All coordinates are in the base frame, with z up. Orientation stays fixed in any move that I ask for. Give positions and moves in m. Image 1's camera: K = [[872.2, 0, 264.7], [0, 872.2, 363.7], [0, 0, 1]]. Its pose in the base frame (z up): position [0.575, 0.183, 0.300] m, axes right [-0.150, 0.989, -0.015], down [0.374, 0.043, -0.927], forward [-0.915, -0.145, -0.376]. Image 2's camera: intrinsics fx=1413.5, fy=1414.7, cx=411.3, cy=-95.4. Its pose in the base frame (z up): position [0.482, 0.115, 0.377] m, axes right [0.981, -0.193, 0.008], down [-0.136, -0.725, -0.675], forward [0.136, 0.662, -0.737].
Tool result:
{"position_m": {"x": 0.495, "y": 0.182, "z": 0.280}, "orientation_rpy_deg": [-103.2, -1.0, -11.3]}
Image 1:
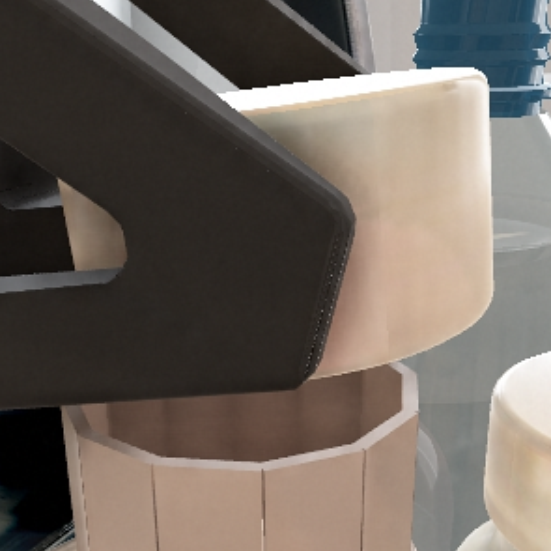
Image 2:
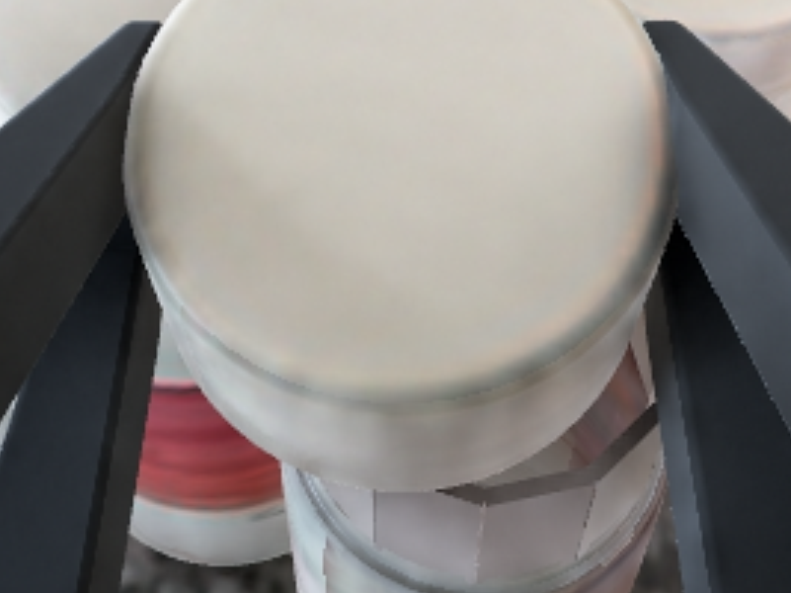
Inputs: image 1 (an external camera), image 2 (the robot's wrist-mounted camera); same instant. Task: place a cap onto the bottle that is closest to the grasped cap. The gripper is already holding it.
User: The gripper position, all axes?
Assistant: {"x": 0.495, "y": 0.182, "z": 0.280}
